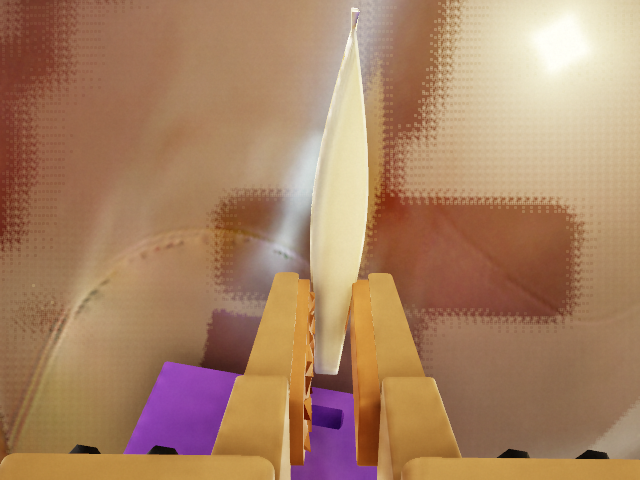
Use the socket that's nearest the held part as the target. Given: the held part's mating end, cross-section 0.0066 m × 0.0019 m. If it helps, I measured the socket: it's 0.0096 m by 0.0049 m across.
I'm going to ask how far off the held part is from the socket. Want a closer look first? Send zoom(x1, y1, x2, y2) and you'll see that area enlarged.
zoom(170, 240, 410, 480)
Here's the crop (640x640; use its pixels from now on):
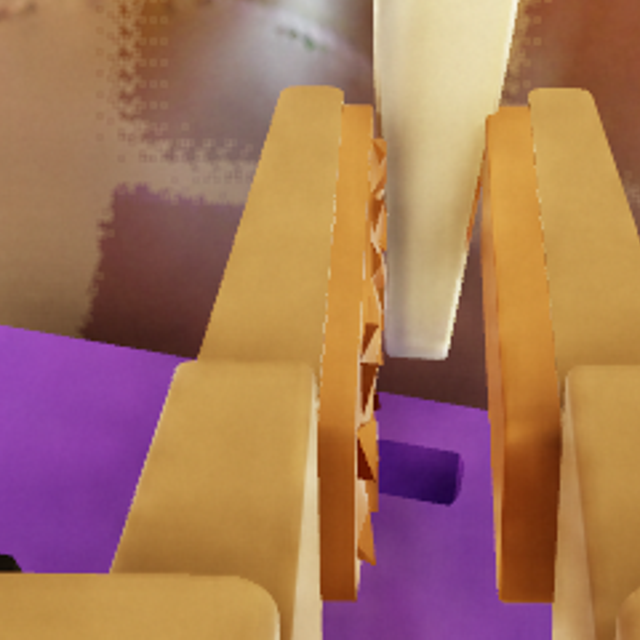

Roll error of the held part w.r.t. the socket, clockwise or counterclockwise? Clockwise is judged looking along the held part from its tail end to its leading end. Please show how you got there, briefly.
Across its leading end, its midline runs from (384, 349) to (448, 352)
Matched to the socket, that would run from (384, 346) to (448, 356)
So it's rolled about 9° counterclockwise
So: counterclockwise

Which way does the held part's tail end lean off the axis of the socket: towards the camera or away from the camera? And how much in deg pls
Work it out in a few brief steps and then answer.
If it were straight, the held part would be seen about 39° from end-on
It's seen about 50° from end-on
Its tail end leans 50 - 39 = 11° away from the camera, so its leading end points towards the camera
So: away, 11°
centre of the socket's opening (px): (400, 469)
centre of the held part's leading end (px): (416, 351)
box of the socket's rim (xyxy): [333, 432, 466, 507]
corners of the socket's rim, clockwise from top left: (346, 432), (466, 454), (457, 507), (333, 484)
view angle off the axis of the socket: 35°
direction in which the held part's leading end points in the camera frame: [-0.06, 0.87, 0.48]
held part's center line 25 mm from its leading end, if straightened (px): (436, 106)
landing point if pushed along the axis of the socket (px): (408, 452)
